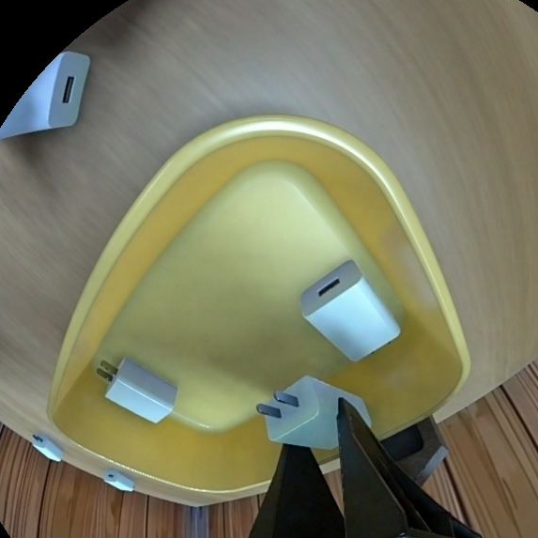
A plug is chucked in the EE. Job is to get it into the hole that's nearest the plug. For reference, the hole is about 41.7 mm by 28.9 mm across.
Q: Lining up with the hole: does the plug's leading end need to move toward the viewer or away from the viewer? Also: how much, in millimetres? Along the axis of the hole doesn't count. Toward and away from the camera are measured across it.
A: toward, 15 mm
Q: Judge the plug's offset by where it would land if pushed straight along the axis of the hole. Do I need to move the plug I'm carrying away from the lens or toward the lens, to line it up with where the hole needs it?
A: I need to move it toward the lens.
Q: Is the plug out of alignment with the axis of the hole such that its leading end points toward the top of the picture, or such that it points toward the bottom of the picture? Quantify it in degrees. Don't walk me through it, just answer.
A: up, 8.1 degrees
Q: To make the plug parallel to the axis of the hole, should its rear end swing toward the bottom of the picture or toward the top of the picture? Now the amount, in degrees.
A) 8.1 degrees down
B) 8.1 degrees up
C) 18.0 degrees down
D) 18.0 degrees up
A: B
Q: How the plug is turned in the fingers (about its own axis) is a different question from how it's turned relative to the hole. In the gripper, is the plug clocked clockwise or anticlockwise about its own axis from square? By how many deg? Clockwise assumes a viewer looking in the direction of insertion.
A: clockwise, 0.2 degrees
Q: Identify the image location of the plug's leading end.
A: [344, 424]
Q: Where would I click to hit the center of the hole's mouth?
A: [393, 442]
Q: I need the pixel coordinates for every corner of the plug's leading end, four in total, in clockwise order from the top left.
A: [318, 420], [360, 394], [373, 427], [327, 451]
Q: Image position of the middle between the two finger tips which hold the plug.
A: [329, 425]
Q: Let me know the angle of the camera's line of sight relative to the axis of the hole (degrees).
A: 24.4 degrees
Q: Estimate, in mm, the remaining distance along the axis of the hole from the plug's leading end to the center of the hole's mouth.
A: 45 mm
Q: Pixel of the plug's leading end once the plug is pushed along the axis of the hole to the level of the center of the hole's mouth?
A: [374, 439]
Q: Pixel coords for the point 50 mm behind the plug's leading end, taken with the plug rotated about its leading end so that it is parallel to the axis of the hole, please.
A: [290, 394]
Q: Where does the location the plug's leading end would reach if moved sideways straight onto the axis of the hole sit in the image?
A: [365, 428]
